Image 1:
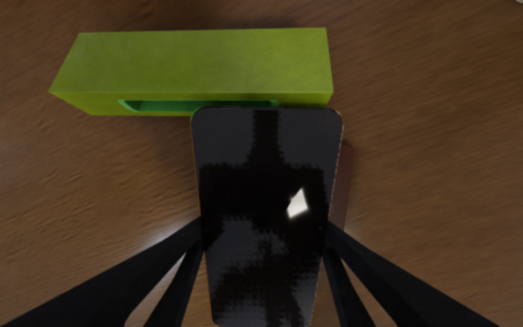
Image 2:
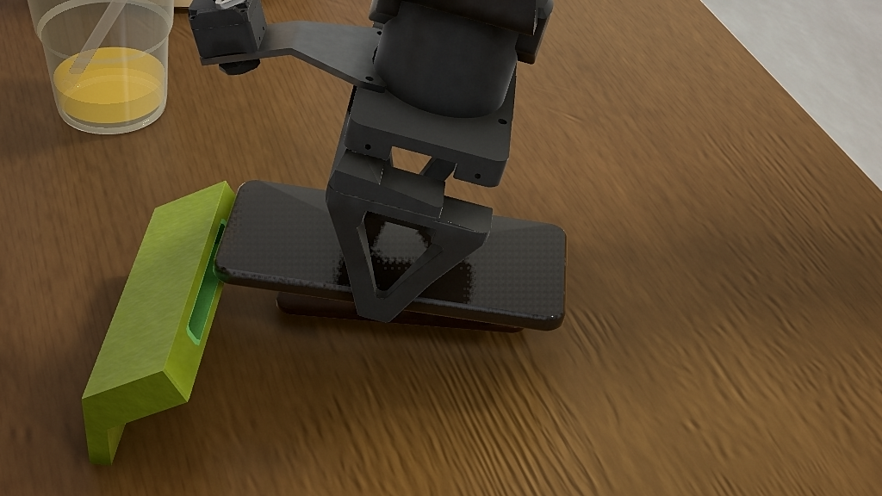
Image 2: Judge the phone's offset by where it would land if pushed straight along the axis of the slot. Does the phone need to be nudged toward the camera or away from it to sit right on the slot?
Toward it
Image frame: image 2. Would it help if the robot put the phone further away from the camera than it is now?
No
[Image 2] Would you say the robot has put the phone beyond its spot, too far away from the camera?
Yes
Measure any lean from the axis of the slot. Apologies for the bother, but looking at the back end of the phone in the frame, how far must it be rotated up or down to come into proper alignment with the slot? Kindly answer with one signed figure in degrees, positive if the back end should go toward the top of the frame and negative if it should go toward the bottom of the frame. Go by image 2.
+29.1°
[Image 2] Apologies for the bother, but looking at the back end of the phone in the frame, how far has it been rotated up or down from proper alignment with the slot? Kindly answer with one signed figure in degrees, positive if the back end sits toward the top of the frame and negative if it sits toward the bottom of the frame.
-29.1°
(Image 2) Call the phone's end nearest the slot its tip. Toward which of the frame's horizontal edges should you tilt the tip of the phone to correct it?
Toward the bottom edge
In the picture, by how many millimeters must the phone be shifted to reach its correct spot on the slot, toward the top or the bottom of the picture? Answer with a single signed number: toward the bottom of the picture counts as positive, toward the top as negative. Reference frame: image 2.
+19 mm
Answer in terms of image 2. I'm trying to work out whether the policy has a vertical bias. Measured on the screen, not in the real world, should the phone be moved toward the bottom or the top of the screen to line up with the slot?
Bottom
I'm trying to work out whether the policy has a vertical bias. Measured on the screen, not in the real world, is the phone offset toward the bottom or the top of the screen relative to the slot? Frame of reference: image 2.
Top
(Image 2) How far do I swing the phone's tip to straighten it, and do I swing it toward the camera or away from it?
17.8°, away from the camera
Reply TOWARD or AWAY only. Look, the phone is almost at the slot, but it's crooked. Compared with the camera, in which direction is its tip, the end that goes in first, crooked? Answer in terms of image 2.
TOWARD
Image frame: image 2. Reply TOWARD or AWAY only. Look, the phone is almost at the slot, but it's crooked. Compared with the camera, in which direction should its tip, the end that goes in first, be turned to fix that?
AWAY
